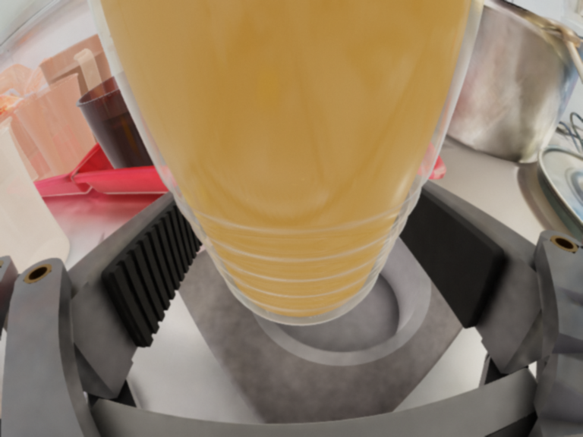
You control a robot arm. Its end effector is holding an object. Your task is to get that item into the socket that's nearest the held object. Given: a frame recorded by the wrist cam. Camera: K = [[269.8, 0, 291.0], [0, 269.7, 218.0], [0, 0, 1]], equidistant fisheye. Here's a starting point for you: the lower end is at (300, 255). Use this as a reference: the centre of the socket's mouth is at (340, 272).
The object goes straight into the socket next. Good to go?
No. Move the object 17.0 mm to the right and 3.1 mm nearer to the camera. Then guide it straight in.
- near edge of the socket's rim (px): (339, 352)
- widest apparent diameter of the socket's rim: 162 px
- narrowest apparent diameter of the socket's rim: 137 px
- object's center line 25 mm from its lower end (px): (299, 213)
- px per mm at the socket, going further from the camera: 1.9
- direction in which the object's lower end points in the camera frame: [0.05, 0.69, 0.72]
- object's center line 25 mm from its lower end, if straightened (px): (298, 212)
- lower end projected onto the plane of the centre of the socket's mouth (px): (301, 265)
